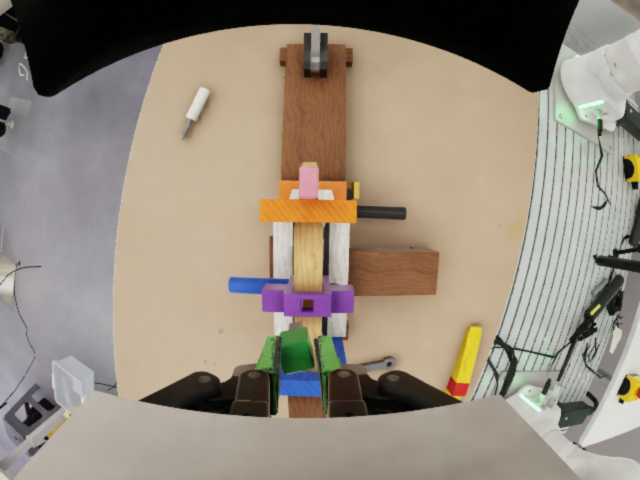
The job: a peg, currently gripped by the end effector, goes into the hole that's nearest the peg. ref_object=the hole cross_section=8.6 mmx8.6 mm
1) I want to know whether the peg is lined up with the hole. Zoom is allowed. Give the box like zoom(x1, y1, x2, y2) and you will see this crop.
zoom(250, 260, 350, 360)
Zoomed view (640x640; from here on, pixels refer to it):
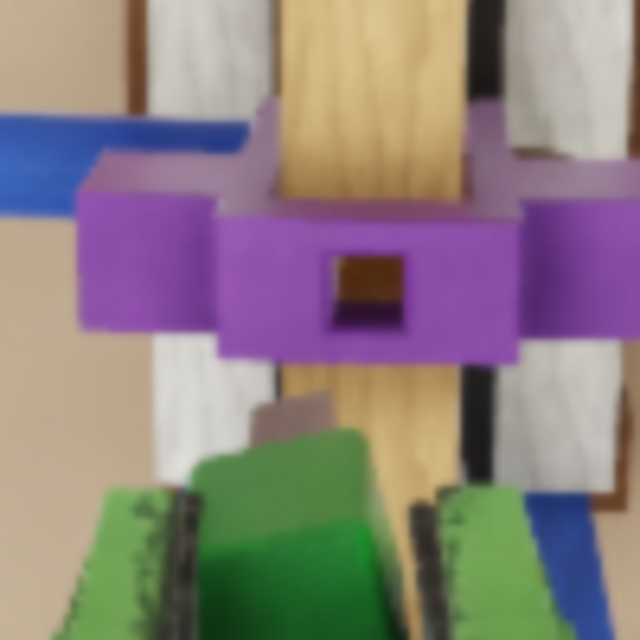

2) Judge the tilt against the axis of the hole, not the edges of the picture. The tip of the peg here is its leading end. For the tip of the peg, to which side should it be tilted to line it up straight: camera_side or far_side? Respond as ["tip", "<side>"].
["tip", "camera_side"]

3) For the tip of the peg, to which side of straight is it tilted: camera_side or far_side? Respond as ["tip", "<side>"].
["tip", "far_side"]

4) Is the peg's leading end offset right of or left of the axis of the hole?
Left

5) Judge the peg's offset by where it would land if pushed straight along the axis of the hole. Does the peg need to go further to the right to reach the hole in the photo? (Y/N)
Y

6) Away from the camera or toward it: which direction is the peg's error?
Away from the camera.

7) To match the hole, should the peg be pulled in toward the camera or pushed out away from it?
Pulled in

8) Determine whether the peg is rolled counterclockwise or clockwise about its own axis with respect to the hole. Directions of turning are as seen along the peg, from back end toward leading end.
Counterclockwise

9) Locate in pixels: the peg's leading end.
x=301, y=418

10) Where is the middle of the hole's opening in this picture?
x=367, y=292

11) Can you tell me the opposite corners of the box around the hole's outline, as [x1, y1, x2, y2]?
[327, 254, 407, 330]

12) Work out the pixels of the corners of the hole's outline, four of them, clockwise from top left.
x=327, y=254, x=407, y=255, x=406, y=330, x=327, y=329

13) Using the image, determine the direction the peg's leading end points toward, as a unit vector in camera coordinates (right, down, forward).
[-0.06, -0.04, 1.00]

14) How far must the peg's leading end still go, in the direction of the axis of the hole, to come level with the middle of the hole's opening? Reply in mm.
32.4 mm

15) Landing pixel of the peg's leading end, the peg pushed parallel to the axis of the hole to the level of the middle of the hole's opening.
x=320, y=316
